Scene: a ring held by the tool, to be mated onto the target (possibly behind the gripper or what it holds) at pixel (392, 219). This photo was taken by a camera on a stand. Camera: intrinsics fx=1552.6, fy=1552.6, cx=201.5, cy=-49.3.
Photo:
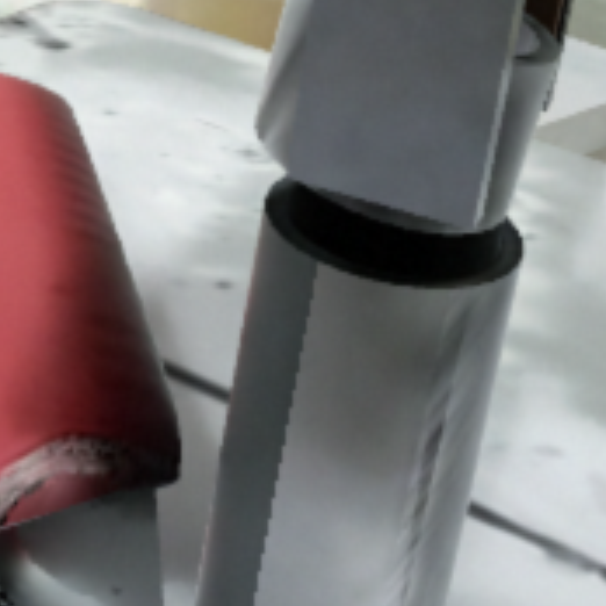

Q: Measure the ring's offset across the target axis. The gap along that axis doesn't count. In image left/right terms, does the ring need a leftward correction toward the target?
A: No
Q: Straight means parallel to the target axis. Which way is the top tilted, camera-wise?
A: Away from the camera.
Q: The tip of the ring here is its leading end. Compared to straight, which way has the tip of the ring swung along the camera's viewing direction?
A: Toward the camera
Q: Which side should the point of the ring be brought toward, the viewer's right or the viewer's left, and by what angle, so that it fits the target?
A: The viewer's right, 8°
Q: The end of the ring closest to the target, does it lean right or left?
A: It leans left.
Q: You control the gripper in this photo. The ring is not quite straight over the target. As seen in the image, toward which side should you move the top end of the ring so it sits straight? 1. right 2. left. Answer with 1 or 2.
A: 2
